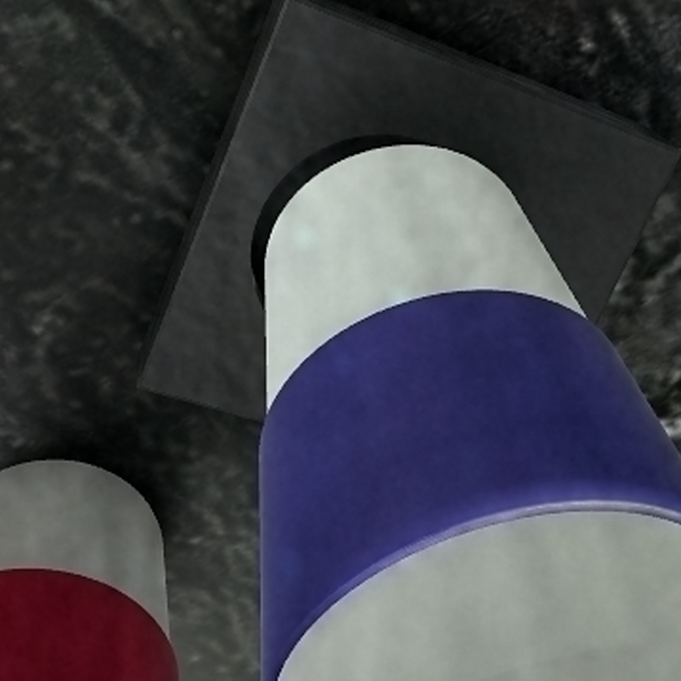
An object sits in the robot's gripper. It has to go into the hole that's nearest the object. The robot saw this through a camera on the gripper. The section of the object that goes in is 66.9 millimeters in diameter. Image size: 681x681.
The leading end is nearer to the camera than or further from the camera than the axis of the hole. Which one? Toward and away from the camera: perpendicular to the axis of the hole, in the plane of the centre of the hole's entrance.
Nearer
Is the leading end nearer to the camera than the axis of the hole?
Yes
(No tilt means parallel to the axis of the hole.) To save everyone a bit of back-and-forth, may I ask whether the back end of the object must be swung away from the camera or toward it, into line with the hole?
Toward
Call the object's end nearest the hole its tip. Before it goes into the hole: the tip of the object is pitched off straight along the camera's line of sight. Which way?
Toward the lens
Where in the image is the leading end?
(395,249)
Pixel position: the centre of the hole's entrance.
(378,256)
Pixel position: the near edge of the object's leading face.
(352,152)
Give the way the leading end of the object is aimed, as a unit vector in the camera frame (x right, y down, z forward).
[-0.21, -0.59, 0.78]
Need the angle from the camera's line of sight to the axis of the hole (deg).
23
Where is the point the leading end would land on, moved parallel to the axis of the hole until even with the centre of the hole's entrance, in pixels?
(381,218)
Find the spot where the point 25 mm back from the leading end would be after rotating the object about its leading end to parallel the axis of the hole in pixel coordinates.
(411,287)
